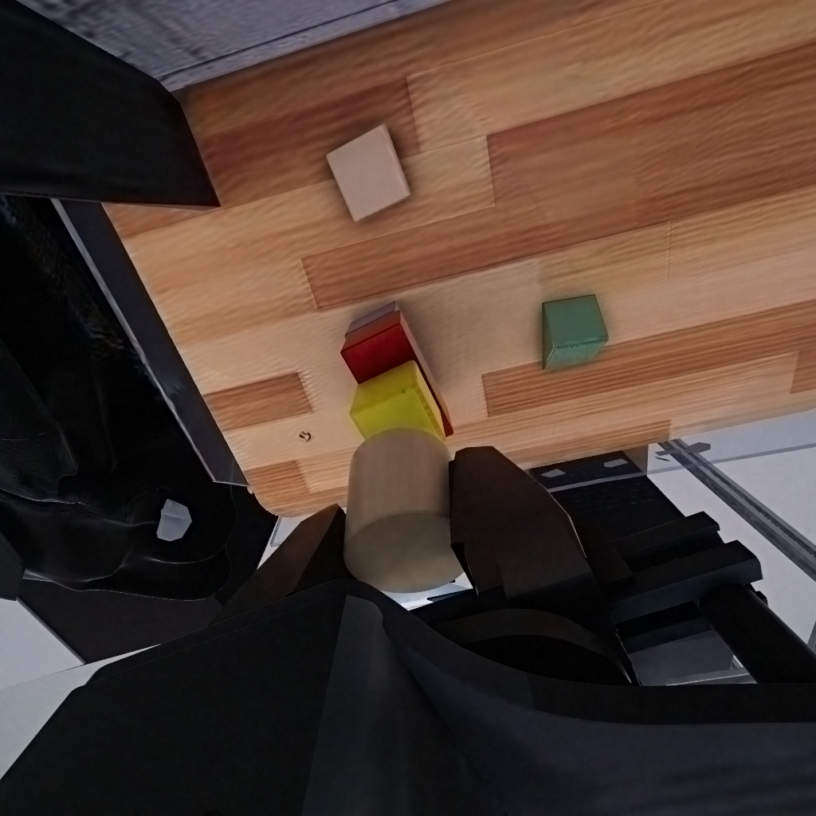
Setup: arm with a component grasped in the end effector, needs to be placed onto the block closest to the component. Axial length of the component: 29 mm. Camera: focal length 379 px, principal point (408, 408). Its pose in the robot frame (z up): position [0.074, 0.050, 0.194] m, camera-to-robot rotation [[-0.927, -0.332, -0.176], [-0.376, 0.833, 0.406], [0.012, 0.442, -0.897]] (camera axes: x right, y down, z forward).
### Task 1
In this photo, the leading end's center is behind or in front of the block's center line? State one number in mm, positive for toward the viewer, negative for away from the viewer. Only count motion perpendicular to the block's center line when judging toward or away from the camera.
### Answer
9.7

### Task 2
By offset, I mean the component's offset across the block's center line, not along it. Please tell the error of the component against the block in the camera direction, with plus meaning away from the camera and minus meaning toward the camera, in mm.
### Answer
-9.7 mm

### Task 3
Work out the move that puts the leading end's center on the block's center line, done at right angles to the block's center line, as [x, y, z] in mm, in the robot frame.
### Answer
[-2.2, 9.5, 0.0]

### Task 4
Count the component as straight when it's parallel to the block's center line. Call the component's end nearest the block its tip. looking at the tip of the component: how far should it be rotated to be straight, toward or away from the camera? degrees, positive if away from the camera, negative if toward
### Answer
+6°

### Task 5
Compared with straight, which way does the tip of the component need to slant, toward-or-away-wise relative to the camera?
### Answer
Away from the camera

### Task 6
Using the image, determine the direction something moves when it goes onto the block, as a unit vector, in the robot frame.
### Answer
[0.00, 0.00, -1.00]

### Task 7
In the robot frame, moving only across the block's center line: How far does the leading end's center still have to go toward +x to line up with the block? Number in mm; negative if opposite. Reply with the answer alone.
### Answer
-2.2
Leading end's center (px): (401, 468)
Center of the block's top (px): (398, 429)
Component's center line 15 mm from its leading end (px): (405, 508)
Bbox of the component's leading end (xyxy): [349, 426, 452, 505]
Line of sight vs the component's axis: 42°
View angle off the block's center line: 30°
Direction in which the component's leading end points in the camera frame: [-0.08, -0.54, 0.84]
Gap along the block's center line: 39.3 mm
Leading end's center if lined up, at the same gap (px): (396, 495)
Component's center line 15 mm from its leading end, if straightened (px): (401, 504)
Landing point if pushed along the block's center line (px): (401, 407)
